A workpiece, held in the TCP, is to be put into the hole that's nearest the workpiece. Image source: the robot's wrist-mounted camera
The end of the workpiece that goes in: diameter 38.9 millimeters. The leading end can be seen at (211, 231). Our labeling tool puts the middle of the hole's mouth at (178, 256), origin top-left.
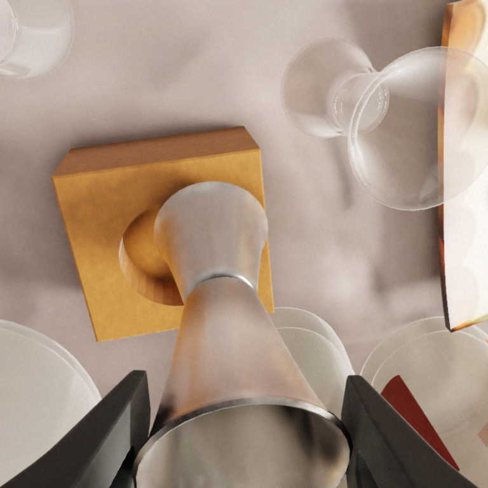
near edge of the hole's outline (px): (170, 201)
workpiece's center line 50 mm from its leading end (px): (225, 334)
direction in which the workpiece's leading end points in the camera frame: [-0.13, -0.55, 0.82]
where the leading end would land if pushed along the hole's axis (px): (208, 218)
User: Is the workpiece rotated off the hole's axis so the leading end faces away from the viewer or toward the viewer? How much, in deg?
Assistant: toward, 9°
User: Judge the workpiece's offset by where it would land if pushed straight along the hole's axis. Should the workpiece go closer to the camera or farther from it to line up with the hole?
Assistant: Farther
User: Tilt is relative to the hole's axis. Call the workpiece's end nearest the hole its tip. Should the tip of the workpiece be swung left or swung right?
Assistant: It should be swung left.
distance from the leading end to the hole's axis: 18.5 mm
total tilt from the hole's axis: 9°
